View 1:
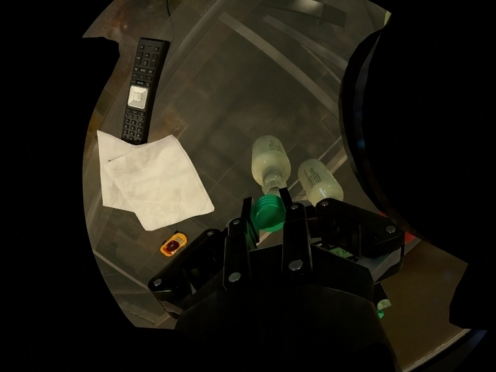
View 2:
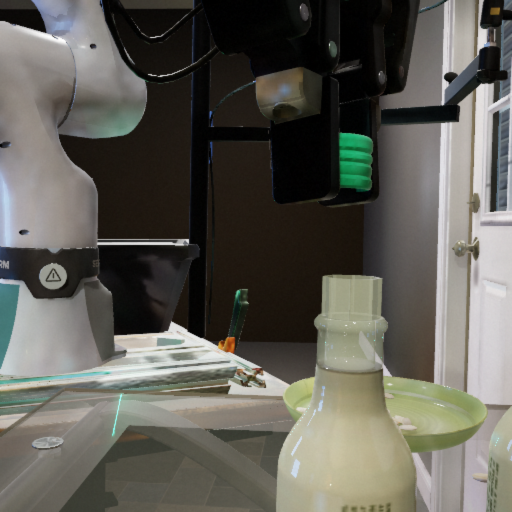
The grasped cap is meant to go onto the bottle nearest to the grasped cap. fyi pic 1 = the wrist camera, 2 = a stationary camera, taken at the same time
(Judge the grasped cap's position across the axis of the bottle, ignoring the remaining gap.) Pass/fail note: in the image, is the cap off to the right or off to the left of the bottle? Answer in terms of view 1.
Off to the left
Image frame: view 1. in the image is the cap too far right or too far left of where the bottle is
too far left
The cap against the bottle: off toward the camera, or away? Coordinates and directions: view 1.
toward the camera
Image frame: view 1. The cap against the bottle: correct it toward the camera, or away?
away
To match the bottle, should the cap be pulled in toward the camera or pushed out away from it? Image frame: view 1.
Pushed out
